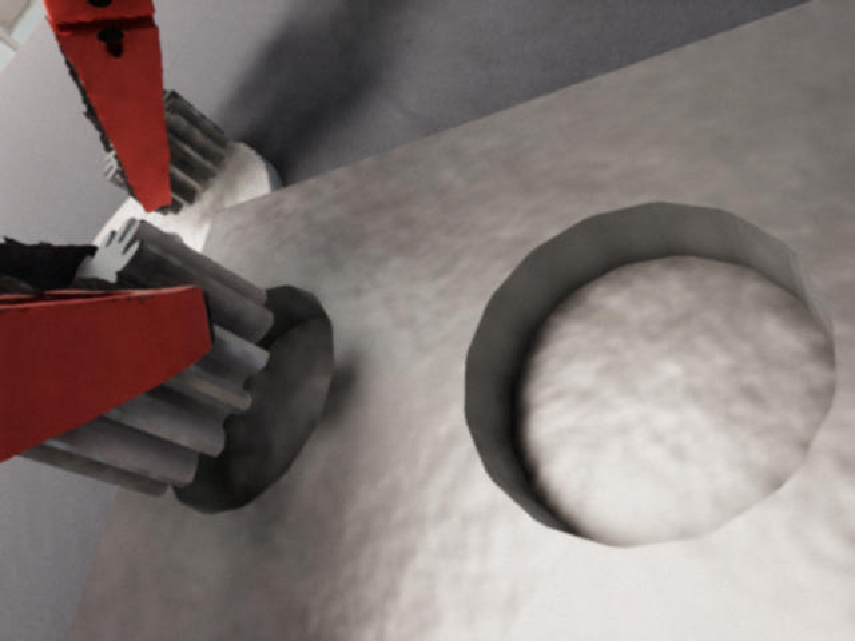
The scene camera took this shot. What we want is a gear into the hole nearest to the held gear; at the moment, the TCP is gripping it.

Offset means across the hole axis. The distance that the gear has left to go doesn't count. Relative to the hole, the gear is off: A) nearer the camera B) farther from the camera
B
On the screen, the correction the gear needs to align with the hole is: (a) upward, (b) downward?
(a) upward
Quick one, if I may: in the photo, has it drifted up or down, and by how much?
Down, 1.9 mm
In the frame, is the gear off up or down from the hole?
down
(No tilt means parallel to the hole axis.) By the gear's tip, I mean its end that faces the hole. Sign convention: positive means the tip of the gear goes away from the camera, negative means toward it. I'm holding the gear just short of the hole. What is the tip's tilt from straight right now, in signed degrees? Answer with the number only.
-9
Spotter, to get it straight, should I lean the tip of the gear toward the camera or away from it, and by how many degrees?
Away from the camera, 9°
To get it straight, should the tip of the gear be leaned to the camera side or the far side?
Lean it 9° to the far side.
